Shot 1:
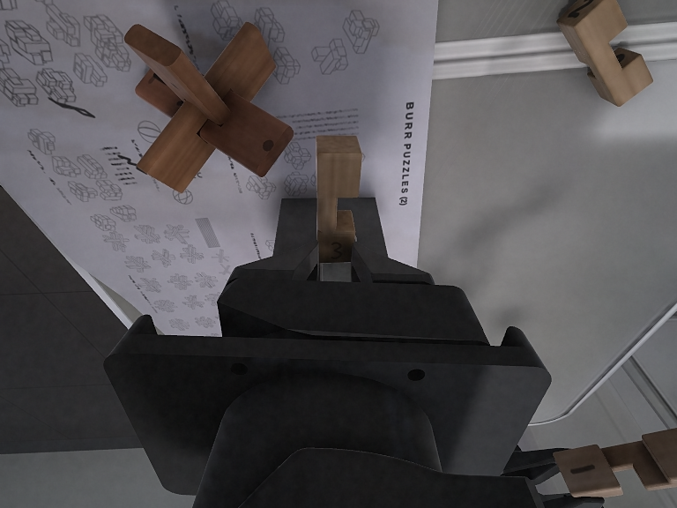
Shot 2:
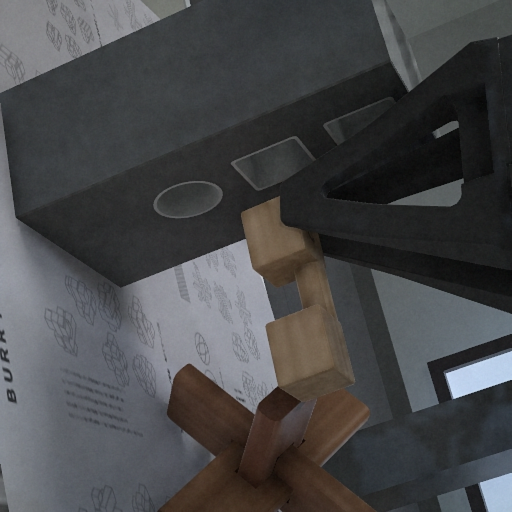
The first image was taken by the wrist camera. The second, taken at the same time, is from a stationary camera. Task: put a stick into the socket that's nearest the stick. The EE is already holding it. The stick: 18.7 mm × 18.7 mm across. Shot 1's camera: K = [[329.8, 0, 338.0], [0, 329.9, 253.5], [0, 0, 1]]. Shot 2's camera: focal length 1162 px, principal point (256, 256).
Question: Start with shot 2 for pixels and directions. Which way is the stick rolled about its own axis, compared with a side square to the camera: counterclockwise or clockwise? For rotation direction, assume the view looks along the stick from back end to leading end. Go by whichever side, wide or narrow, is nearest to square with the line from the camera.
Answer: Counterclockwise
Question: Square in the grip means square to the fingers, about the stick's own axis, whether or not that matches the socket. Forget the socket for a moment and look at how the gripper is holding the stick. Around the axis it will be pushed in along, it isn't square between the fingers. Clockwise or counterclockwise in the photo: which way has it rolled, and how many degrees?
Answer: counterclockwise, 6 degrees
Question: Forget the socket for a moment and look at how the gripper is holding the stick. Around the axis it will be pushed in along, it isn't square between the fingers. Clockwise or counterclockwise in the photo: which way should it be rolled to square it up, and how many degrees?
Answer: clockwise, 6 degrees
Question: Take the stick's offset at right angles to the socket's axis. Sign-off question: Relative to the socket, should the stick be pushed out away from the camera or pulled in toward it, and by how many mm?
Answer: In toward the camera, 5 mm
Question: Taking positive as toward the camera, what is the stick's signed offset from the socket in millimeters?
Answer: -5 mm
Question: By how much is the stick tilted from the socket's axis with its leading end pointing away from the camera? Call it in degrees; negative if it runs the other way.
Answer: +1
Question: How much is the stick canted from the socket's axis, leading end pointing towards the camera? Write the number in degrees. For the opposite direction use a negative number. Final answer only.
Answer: -1
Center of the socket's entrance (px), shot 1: (340, 276)
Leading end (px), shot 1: (334, 251)
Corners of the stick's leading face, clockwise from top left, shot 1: (316, 241), (349, 240), (352, 263), (317, 264)
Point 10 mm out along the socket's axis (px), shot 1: (341, 263)
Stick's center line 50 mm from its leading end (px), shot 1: (337, 169)
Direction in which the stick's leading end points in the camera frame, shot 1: [-0.04, 0.74, 0.67]
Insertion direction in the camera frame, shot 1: [-0.01, 0.73, 0.68]
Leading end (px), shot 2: (276, 212)
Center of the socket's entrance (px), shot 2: (276, 164)
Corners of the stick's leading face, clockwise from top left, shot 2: (238, 211), (290, 189), (313, 212), (263, 233)
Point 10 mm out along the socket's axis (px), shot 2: (282, 190)
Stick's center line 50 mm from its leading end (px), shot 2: (309, 350)
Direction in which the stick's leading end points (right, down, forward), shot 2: [-0.19, -0.86, 0.47]
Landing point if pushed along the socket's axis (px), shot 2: (267, 174)
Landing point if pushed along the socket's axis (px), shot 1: (334, 270)
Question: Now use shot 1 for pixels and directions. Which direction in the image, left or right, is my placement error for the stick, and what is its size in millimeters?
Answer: Left, 4 mm
